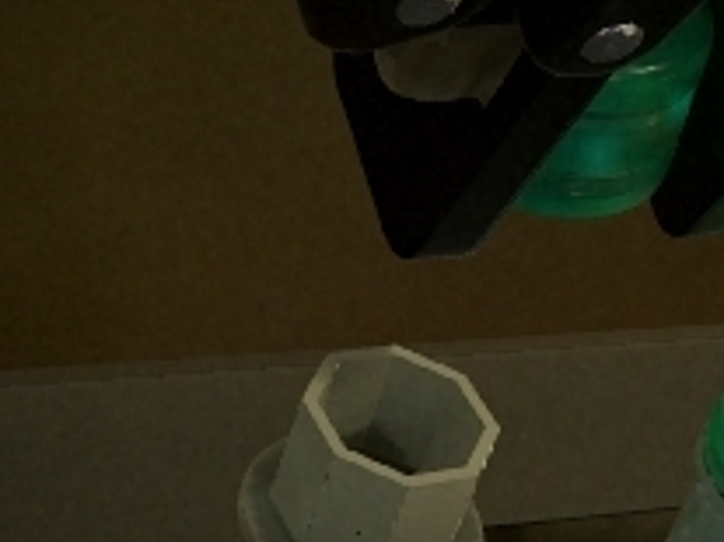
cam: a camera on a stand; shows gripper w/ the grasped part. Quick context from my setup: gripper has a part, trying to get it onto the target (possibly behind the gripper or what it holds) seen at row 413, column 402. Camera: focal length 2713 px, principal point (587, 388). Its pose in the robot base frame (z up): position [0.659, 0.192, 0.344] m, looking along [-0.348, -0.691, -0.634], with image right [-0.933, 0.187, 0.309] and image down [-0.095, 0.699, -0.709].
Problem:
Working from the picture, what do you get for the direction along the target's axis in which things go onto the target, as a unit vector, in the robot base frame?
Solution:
[0.00, 0.00, -1.00]
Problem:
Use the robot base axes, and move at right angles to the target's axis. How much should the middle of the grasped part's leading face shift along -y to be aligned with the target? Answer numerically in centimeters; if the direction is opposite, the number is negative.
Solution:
-0.22
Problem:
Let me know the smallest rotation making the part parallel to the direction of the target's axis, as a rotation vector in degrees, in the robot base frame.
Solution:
[1, -2, 0]
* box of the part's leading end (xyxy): [402, 45, 666, 223]
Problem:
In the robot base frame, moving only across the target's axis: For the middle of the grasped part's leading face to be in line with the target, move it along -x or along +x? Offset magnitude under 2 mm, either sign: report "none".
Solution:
+x
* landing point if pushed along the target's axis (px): (432, 400)
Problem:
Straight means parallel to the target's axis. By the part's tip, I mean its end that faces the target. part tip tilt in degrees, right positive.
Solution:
2
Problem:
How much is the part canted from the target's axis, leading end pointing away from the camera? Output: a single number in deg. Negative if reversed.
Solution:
1
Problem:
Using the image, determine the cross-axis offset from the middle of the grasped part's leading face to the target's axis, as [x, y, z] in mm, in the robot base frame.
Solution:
[3.4, 2.2, 0.0]
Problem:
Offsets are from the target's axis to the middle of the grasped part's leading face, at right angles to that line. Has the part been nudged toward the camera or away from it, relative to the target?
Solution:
Away from it
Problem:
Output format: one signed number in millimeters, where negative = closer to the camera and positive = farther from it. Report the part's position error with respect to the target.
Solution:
3.4
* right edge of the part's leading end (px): (664, 177)
